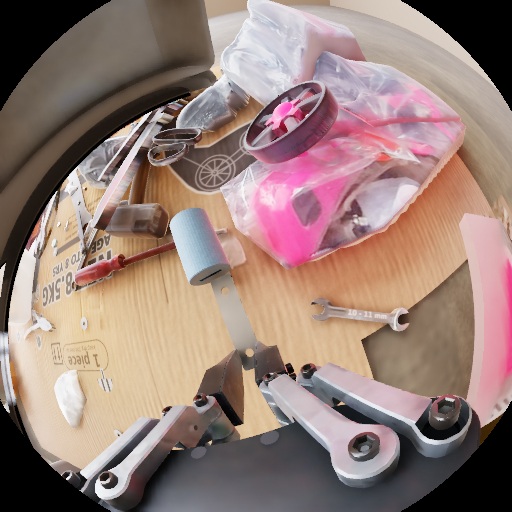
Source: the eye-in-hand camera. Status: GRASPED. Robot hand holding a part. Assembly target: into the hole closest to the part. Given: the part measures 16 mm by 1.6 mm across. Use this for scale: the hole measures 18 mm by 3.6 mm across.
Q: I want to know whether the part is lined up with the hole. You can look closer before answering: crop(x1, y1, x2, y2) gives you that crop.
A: crop(170, 240, 300, 370)
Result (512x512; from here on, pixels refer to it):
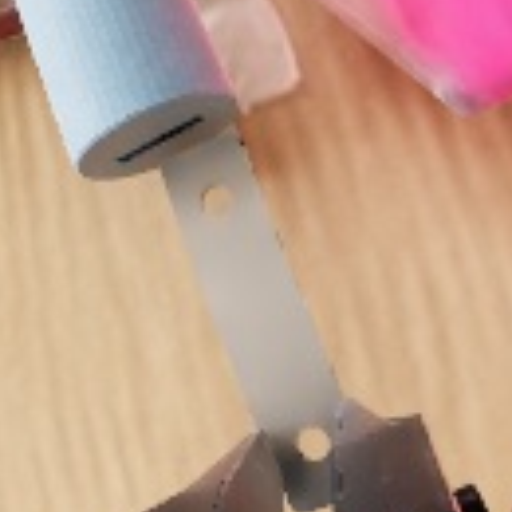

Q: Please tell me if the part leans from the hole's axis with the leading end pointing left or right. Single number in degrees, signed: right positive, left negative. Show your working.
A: Leading end at [197, 147]
50 mm back along its center line: [298, 406]
If it were straight, that would be at [316, 398]
The difference has a component of 19.9 px left
At about 5.84 px/mm, that's 19.9 / 5.84 = 3.4 mm
Its tail end leans asin(3.4 / 50) = 4° that way, so its leading end points right
Answer: 4

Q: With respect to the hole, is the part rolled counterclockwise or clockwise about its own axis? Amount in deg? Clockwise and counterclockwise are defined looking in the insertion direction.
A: Clockwise, 3 degrees

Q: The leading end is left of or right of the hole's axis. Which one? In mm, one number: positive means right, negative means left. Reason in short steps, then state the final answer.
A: Leading end at [197, 147], hole at [159, 140]
Gap along the axis ≈ 3.5 mm
Pushed straight in, it lands at [189, 130]
Its miss has a component of 31.3 px right
Scale that way ≈ 5.42 px/mm
Offset = 31.3 / 5.42 = 5.8 mm
Answer: 5.8
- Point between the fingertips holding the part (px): [308, 428]
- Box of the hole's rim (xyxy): [114, 115, 205, 163]
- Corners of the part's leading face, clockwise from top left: [157, 163], [234, 128], [237, 131], [160, 165]
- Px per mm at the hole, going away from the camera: 1.8
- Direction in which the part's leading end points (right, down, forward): [-0.38, -0.85, 0.36]
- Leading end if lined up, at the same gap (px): [166, 157]
